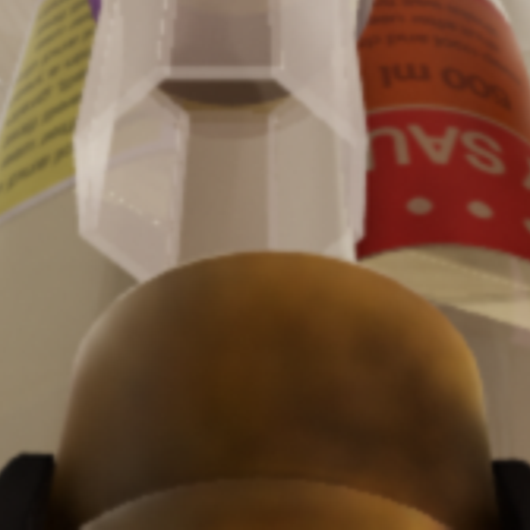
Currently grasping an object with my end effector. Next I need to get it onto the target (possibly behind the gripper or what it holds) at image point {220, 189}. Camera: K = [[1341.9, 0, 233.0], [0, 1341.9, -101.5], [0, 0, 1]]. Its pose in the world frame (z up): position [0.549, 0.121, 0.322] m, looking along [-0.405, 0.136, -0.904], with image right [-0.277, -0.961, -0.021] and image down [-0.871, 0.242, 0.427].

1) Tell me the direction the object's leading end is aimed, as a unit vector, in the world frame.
[0.08, -0.04, -1.00]

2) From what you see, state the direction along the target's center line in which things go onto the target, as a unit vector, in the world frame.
[0.00, 0.00, -1.00]

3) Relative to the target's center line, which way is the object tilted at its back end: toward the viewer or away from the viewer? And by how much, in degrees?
away, 5.1 deg

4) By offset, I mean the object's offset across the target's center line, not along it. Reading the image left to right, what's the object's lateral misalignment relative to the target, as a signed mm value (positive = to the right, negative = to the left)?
+5.1 mm

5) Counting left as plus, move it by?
5.1 mm

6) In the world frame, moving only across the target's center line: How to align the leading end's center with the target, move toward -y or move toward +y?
+y

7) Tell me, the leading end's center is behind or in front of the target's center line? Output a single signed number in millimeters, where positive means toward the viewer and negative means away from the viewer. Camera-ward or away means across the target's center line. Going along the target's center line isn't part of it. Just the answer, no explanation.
-8.1

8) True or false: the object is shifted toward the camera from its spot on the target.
False

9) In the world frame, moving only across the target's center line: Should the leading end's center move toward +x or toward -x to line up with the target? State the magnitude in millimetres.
+x, 9.3 mm

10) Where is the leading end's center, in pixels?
(274,393)

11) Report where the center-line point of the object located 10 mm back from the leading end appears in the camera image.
(273,500)

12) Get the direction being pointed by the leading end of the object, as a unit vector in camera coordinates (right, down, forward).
[0.04, -0.51, 0.86]

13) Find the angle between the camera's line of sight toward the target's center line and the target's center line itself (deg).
37.5 deg

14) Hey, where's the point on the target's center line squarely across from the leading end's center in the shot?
(214,316)

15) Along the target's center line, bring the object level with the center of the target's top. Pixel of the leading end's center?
(273,260)
